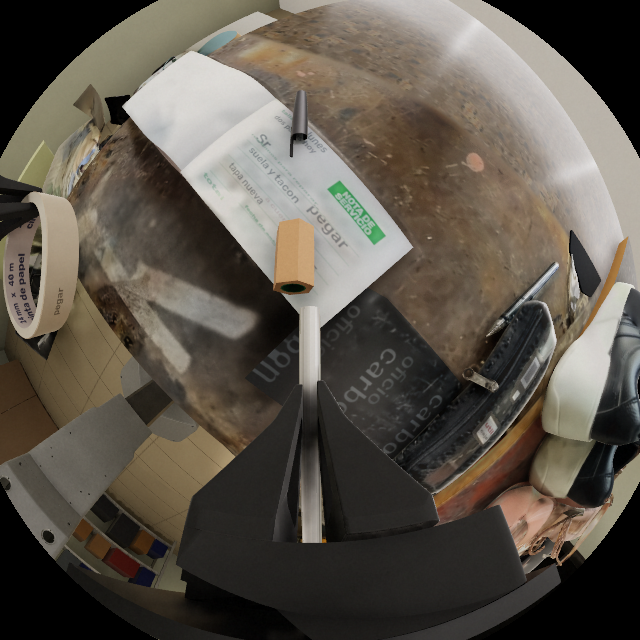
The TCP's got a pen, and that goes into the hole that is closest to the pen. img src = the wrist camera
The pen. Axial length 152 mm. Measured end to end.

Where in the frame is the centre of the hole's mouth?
(293, 288)
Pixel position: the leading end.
(309, 309)
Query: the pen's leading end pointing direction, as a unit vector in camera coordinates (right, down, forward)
[-0.01, -0.97, 0.24]
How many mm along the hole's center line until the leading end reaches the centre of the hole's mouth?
10.2 mm
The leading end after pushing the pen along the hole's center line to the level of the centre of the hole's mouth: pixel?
(309, 289)
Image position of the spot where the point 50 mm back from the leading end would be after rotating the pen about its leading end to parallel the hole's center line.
(310, 411)
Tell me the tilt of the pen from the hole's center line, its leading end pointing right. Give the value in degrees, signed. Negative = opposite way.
0
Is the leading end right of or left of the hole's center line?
right
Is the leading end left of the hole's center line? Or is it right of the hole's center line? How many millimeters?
right, 8.4 mm
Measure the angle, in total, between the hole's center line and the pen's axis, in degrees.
1°
